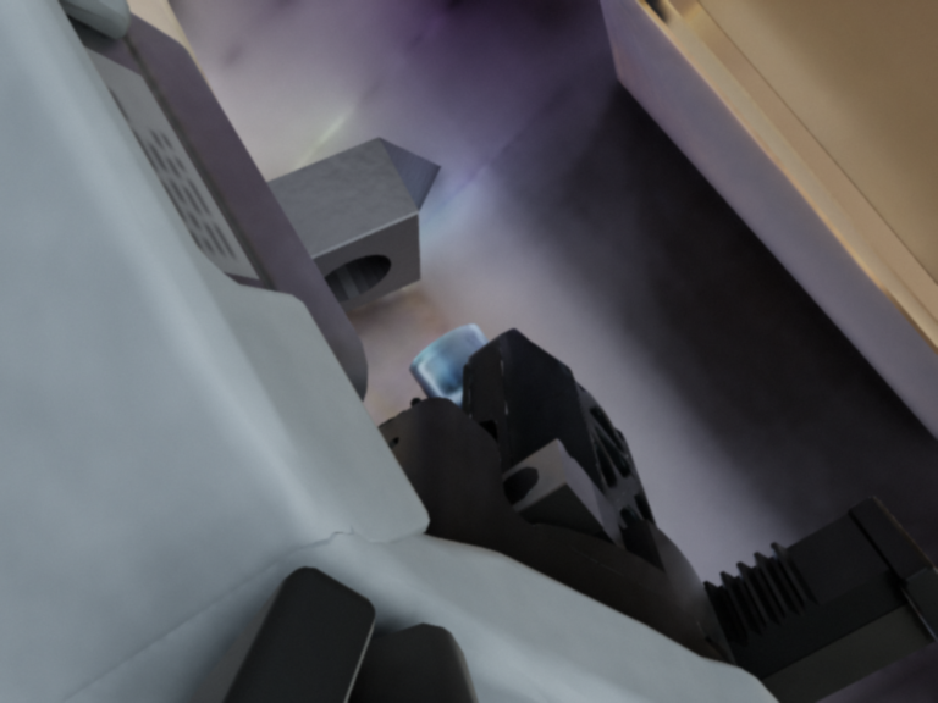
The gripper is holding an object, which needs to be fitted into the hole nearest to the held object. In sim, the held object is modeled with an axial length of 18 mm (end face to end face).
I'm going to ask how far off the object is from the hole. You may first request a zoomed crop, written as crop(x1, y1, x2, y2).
crop(170, 120, 510, 460)
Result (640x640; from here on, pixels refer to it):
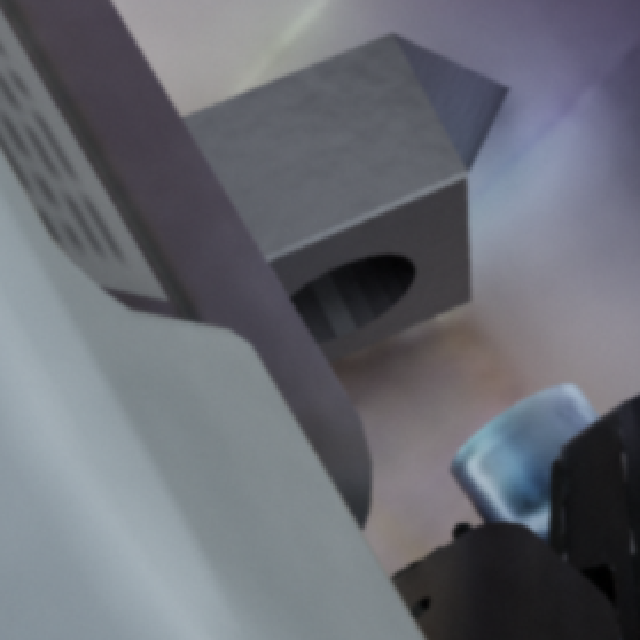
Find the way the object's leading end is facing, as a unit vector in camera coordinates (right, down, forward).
[-0.56, -0.78, 0.28]
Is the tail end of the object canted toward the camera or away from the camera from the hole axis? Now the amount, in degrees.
Toward, 1 degree
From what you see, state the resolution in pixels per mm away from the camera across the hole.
3.5
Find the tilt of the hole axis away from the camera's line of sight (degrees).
66 degrees
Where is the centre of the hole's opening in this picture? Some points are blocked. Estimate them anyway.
(343, 301)
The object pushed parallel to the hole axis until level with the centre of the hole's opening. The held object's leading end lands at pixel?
(417, 245)
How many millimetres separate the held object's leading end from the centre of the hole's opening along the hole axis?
25.7 mm
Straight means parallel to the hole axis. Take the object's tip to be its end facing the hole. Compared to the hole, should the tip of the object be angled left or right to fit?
Right.
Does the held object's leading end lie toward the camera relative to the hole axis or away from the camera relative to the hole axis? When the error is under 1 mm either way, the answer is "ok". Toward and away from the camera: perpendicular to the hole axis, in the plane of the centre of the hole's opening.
Toward
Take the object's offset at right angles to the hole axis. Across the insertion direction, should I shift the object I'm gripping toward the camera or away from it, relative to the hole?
I should shift it away from the camera.
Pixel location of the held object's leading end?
(514, 430)
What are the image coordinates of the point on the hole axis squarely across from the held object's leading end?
(435, 485)
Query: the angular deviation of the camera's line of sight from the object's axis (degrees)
73 degrees
